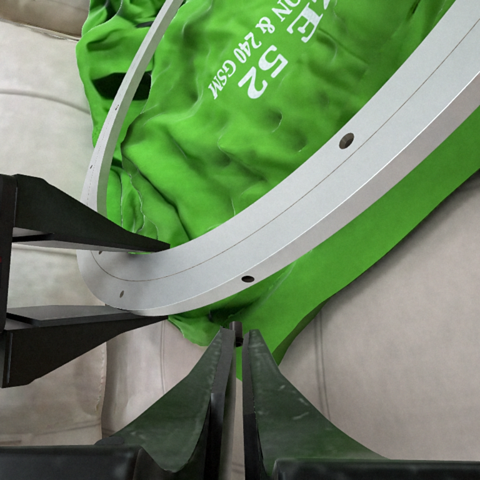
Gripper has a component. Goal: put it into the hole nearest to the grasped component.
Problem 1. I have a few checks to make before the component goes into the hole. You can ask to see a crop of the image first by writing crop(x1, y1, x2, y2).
crop(160, 260, 260, 360)
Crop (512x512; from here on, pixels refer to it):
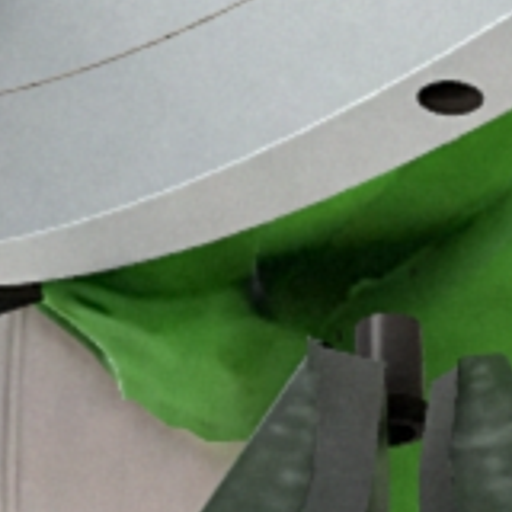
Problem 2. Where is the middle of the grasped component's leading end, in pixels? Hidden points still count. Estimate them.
(388, 328)
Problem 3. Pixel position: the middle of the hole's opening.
(450, 98)
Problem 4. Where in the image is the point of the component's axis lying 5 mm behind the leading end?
(391, 402)
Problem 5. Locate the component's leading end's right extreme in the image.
(422, 327)
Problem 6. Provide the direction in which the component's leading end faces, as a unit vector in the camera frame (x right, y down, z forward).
[-0.04, -0.81, 0.59]
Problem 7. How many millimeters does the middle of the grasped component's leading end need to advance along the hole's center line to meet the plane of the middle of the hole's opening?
16.0 mm
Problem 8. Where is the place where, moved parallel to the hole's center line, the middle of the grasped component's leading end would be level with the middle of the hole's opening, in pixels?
(399, 109)
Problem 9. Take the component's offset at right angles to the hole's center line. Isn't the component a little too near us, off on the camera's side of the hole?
No
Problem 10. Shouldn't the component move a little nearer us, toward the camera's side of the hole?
Yes
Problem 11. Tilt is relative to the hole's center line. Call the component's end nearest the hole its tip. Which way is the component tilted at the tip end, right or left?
Left
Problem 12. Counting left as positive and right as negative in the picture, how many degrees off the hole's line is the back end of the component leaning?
-5°
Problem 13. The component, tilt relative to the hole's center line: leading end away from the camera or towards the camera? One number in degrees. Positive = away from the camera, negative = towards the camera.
0
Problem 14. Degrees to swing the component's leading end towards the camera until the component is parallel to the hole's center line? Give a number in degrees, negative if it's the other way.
0
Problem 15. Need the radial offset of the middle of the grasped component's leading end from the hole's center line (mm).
3.7 mm
